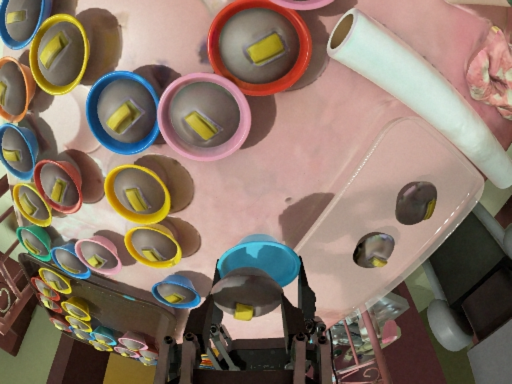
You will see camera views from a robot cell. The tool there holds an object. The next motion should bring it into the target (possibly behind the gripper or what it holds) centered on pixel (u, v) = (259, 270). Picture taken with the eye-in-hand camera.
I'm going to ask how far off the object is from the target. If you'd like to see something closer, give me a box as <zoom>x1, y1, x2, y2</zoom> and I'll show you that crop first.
<zoom>200, 200, 350, 350</zoom>
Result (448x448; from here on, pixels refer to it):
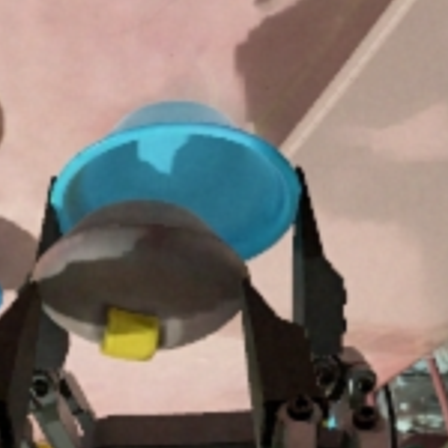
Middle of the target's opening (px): [177, 211]
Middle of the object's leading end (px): [143, 239]
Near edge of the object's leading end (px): [140, 195]
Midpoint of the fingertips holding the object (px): [142, 283]
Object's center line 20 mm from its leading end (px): [142, 294]
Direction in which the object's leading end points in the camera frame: [-0.01, -0.55, 0.83]
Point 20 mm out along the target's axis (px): [180, 266]
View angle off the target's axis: 53°
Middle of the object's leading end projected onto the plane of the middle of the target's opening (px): [143, 220]
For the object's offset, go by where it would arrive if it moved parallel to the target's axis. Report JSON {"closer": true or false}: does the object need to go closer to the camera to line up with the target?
{"closer": true}
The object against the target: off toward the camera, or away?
away
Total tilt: 2°
